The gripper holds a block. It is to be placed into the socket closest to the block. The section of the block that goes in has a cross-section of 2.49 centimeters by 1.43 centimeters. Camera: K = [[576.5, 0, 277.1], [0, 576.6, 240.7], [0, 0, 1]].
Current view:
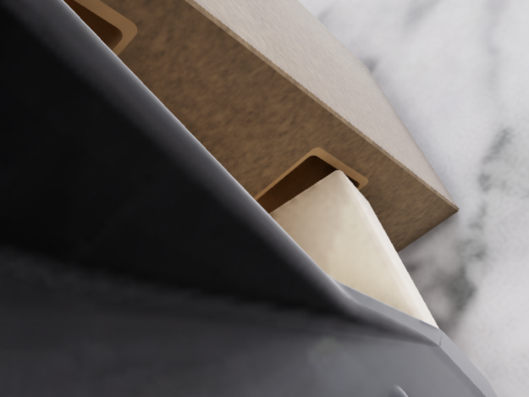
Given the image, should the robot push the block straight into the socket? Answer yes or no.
No. Roll the block 10° counterclockwise, as seen from its tail end. Move the block 0.0016 m left. Then guide it straight in.
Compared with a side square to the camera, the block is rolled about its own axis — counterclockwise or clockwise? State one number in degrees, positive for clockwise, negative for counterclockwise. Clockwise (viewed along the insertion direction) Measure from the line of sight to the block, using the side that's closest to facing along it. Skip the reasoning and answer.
-14
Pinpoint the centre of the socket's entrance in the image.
[281, 215]
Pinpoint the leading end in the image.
[294, 221]
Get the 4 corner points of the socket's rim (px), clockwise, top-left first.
[200, 246], [312, 153], [361, 184], [257, 264]
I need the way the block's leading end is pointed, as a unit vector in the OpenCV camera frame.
[-0.34, -0.79, 0.52]
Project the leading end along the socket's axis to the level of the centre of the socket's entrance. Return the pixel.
[290, 211]
